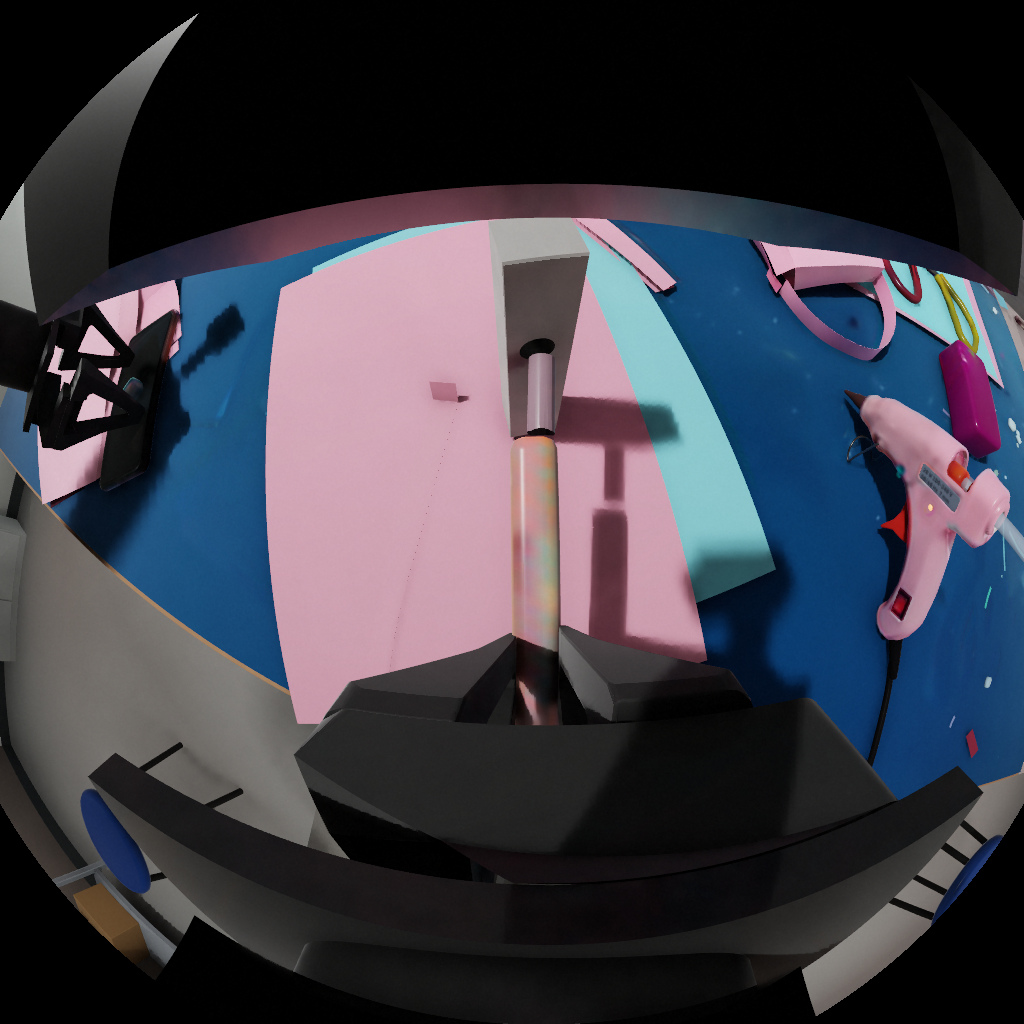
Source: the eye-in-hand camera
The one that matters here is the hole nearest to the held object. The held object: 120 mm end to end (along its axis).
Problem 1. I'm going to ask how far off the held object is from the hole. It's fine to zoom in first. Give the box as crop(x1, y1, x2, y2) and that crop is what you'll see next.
crop(490, 320, 630, 460)
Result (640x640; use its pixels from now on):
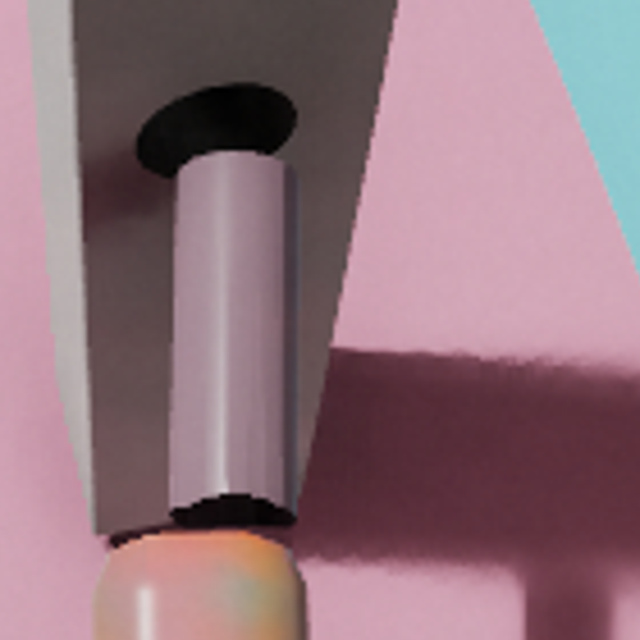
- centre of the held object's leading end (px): (237,177)
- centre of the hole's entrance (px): (216,133)
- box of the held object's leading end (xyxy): [176, 149, 298, 203]
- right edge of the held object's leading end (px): (298,172)
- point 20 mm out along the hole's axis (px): (286,363)
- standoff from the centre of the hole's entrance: 4.0 mm
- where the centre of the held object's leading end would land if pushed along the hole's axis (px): (223,133)
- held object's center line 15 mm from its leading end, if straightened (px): (290,351)
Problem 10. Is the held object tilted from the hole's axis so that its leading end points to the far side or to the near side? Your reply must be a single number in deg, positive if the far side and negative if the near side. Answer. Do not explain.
-5
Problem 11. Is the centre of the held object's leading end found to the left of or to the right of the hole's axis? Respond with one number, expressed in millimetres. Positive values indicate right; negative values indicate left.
0.5
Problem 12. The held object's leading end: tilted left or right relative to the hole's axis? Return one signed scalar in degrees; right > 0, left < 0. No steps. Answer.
13
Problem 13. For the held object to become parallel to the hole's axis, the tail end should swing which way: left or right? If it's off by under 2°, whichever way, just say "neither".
right
